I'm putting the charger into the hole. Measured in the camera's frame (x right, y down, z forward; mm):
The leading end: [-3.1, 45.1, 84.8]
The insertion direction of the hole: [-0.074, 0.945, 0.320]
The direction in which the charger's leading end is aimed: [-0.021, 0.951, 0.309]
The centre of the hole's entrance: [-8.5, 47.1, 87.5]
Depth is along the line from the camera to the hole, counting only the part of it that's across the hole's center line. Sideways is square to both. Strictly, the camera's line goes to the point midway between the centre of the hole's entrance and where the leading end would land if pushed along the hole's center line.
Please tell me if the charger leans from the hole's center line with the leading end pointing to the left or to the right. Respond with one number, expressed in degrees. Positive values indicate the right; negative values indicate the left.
3
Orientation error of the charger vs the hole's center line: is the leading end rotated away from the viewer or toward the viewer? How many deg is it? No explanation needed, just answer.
Toward, 1°
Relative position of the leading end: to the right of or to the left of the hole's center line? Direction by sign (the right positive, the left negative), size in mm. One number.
5.1
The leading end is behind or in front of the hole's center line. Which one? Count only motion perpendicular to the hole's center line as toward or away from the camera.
In front
